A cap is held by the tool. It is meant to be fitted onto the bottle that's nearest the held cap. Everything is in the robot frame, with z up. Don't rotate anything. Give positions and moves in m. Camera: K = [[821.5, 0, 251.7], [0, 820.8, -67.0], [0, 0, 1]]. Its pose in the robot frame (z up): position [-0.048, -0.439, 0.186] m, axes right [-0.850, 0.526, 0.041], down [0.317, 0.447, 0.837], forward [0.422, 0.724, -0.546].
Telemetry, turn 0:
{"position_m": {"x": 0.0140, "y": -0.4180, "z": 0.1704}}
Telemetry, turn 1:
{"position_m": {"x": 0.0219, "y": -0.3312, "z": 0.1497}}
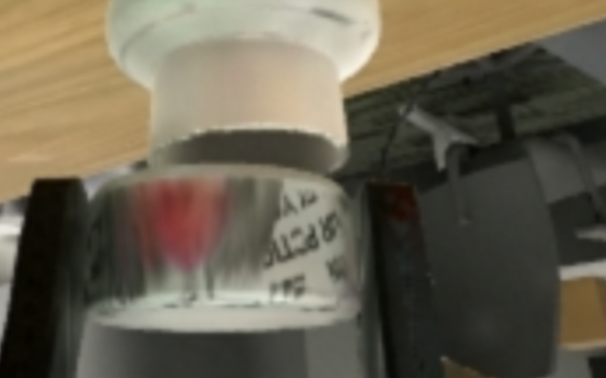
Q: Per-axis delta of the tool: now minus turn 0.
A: {"x": 0.0079, "y": 0.0868, "z": -0.0207}
